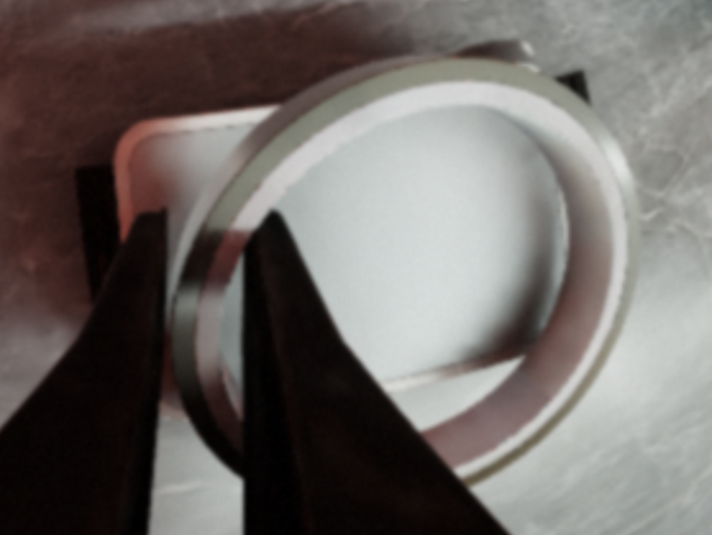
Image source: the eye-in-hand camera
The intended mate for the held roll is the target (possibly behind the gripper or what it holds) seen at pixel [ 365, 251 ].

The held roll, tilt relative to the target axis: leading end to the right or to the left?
Left
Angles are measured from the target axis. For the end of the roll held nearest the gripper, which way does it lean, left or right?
right
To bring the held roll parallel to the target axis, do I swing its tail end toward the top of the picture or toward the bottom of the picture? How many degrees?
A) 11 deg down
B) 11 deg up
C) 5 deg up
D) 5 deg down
B
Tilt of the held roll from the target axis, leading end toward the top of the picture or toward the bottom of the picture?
Up
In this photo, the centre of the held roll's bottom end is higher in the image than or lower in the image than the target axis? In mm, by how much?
Lower, 6 mm
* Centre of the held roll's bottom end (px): [407, 286]
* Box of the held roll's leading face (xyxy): [171, 57, 594, 467]
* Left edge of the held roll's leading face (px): [170, 305]
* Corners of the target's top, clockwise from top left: [107, 121], [548, 53], [583, 337], [141, 425]
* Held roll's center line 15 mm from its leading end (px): [437, 316]
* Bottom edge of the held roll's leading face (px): [384, 464]
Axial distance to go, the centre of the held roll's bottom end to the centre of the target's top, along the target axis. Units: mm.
Hard to tell from nearly end-on: roughly 1 to 16 mm. A look from the side would help.
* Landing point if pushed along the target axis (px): [391, 275]
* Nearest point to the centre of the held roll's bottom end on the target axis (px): [378, 259]
